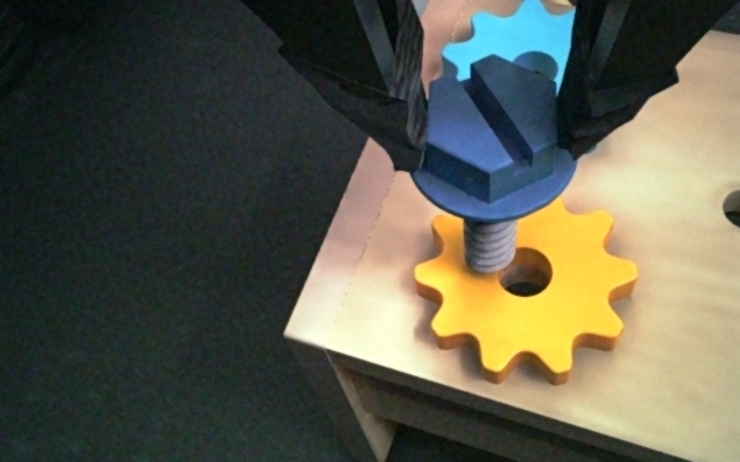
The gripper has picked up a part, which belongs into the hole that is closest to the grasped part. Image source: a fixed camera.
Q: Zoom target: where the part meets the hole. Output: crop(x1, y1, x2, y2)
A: crop(390, 150, 590, 350)
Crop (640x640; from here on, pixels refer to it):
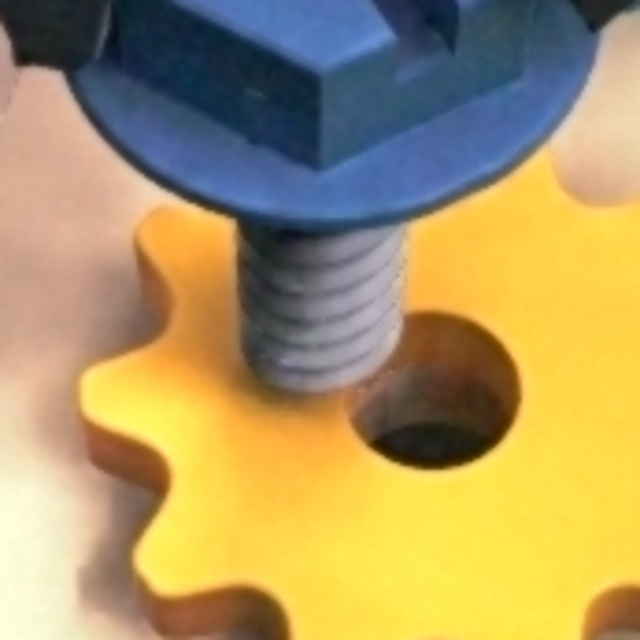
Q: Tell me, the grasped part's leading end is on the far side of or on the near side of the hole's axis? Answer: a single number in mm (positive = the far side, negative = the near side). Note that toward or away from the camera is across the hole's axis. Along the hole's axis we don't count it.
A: 3.2
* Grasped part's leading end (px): x=312, y=338
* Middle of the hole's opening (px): x=430, y=389
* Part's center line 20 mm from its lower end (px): x=313, y=209
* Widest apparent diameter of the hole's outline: 178 px
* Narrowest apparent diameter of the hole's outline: 157 px
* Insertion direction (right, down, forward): [0.13, 0.48, 0.87]
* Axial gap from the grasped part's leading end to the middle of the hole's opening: 1.8 mm
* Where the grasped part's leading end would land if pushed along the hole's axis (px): x=313, y=349
